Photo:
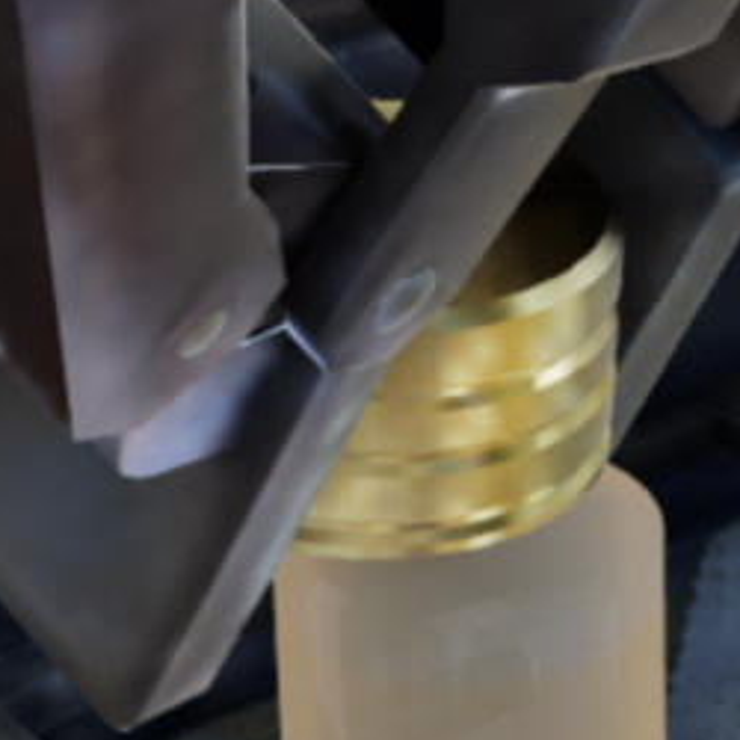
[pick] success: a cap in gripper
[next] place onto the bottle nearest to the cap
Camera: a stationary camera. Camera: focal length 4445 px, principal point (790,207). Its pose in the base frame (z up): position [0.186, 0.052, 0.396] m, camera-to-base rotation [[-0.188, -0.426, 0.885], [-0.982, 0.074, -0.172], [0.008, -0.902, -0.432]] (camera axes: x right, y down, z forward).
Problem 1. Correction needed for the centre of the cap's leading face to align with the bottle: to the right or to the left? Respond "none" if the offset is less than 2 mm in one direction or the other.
Right

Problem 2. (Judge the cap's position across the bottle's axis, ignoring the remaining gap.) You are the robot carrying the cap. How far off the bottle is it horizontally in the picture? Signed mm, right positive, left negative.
-6.3 mm
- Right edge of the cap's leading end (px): (609,439)
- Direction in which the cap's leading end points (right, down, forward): [-0.08, 0.89, 0.45]
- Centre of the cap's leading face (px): (365,434)

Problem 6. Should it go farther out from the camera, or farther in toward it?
Farther in toward the camera, 3.5 mm.

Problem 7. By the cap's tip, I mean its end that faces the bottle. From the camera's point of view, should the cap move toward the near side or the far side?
Toward the near side.

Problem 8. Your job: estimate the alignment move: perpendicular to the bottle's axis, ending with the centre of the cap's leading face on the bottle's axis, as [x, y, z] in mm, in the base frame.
[-4.1, -5.9, 0.0]
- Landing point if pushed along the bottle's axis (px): (368,506)

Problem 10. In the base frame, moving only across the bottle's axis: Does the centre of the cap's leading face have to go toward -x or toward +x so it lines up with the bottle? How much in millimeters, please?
-x, 4.1 mm

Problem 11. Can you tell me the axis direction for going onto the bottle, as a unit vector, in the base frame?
[0.00, 0.00, -1.00]
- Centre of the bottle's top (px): (468,530)

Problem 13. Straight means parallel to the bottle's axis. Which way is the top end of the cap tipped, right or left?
It's tipped right.

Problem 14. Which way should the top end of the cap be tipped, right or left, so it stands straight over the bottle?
It should be tipped left.
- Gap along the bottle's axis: 5.3 mm

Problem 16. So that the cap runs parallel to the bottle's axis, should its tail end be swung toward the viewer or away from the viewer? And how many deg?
Away, 1°

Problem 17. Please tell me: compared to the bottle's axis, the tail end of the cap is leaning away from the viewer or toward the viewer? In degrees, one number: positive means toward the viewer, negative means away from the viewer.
1
